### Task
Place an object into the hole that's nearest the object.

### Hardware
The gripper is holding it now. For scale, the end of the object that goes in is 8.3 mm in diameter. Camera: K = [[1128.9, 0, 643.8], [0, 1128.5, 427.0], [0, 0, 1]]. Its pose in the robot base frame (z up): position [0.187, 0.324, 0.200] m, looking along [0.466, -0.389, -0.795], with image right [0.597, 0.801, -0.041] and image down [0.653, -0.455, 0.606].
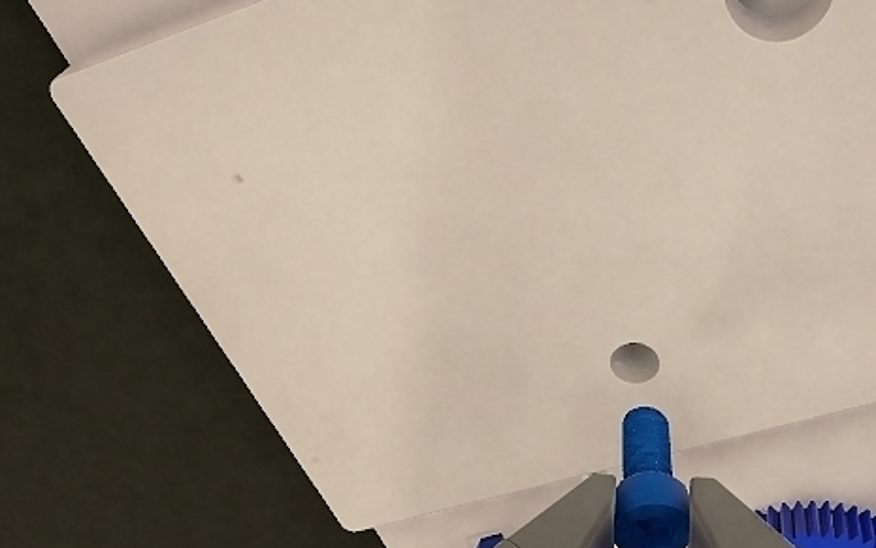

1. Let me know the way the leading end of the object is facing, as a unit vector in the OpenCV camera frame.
[-0.03, -0.61, 0.79]

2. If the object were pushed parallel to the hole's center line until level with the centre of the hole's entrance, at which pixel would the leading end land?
(650, 357)

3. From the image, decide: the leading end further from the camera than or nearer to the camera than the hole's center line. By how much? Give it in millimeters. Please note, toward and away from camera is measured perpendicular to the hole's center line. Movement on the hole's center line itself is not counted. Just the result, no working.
Nearer, 1.8 mm

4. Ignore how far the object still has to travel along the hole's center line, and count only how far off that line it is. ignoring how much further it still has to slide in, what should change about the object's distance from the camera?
make it farther

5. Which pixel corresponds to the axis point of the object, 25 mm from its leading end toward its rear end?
(651, 520)

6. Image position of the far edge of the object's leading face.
(644, 442)

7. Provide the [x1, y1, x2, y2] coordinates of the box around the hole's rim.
[611, 344, 658, 383]

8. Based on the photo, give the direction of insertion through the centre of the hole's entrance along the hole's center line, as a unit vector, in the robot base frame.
[0.00, 0.00, -1.00]

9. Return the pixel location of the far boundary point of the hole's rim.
(633, 383)

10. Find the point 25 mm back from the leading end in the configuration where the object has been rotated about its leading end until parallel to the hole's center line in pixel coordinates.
(639, 519)

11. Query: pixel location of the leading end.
(645, 424)

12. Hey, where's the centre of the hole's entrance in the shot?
(634, 364)

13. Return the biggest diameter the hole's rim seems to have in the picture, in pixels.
48 px

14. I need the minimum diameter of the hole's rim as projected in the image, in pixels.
40 px

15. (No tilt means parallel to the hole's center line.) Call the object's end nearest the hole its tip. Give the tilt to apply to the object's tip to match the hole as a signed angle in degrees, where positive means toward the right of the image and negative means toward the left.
+4°

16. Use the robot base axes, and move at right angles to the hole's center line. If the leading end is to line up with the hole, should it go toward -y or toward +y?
-y

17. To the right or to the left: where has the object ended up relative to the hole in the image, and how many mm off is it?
To the right, 2.8 mm

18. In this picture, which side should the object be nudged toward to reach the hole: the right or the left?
It should be nudged toward the left.

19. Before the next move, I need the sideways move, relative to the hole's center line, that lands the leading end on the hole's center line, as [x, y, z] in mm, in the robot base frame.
[-0.4, -3.3, 0.0]
